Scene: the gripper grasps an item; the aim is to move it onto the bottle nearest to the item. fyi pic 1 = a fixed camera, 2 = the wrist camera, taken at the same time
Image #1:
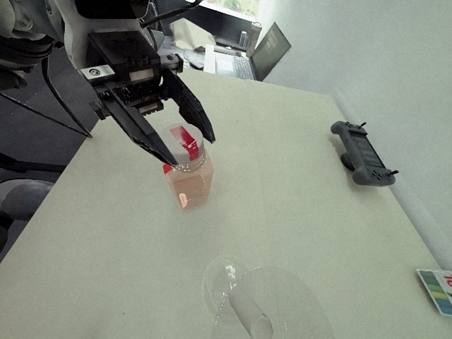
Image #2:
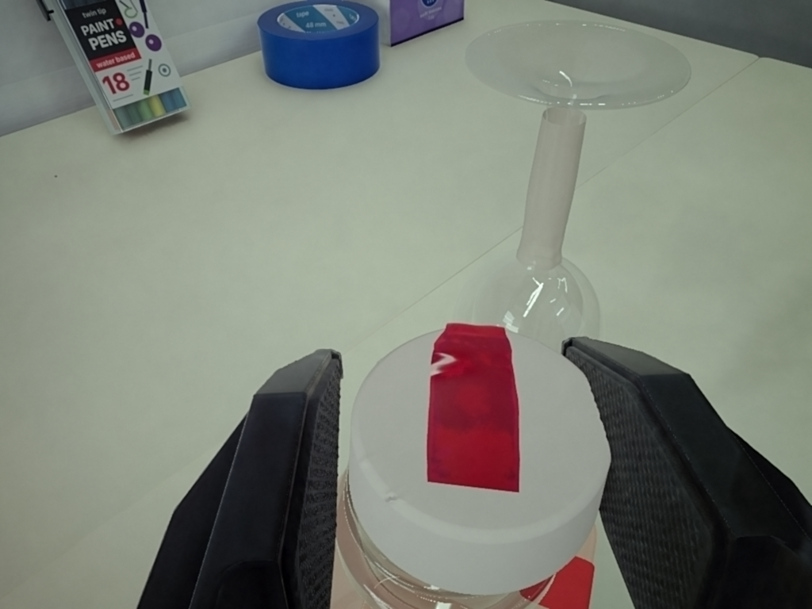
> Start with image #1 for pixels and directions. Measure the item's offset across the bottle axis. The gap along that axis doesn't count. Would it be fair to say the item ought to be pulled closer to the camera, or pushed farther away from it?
pushed
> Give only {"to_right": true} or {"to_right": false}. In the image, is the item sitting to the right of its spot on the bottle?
{"to_right": false}
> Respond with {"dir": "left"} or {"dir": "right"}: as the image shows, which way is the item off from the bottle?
{"dir": "left"}
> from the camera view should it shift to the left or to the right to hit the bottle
to the right
